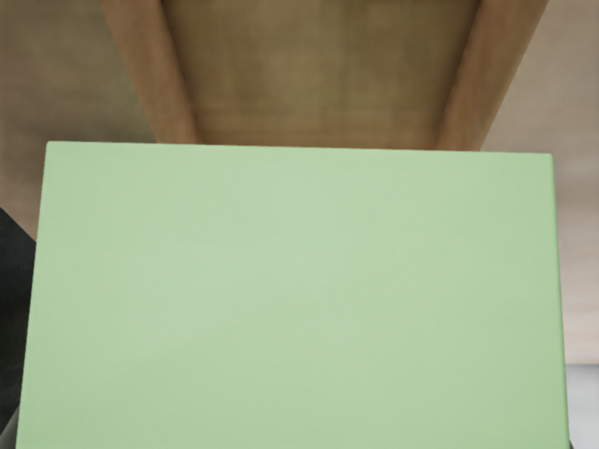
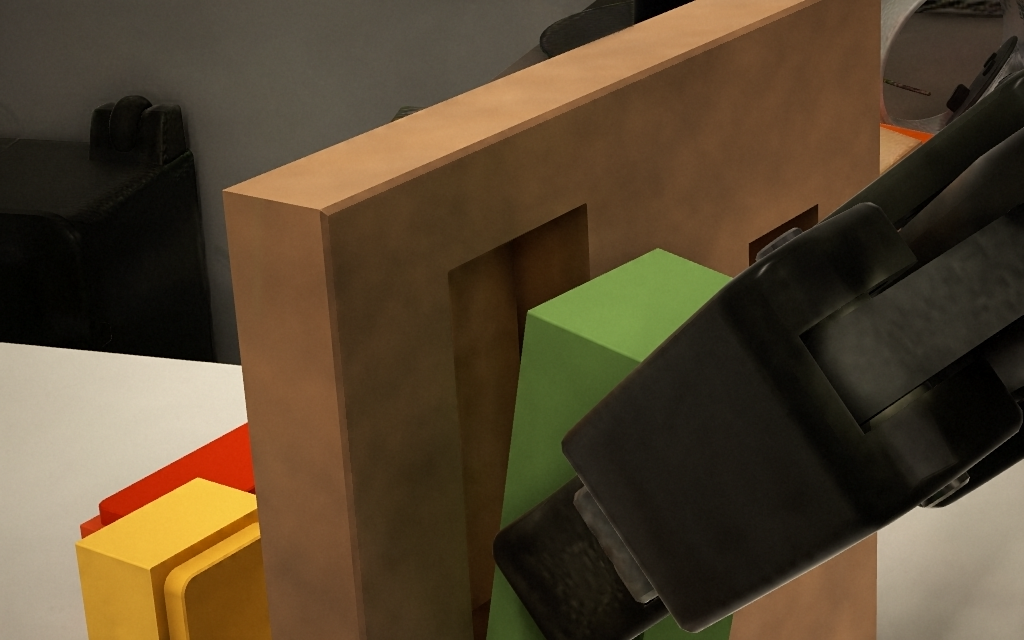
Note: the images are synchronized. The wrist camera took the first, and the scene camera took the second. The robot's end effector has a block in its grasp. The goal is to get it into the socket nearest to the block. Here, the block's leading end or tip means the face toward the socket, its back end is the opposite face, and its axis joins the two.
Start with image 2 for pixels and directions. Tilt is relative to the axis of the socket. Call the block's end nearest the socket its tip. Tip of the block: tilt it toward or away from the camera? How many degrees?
Away, 5°
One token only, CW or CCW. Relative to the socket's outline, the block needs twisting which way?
CCW
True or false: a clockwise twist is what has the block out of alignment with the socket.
True
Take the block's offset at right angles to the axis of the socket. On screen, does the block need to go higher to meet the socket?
Yes
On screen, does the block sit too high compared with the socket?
No
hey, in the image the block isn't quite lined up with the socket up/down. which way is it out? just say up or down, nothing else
down
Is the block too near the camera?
Yes
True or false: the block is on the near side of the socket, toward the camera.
True
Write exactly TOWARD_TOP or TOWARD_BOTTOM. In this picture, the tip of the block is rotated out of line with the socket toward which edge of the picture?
TOWARD_TOP
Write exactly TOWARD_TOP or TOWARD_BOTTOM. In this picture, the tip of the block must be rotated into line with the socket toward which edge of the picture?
TOWARD_BOTTOM
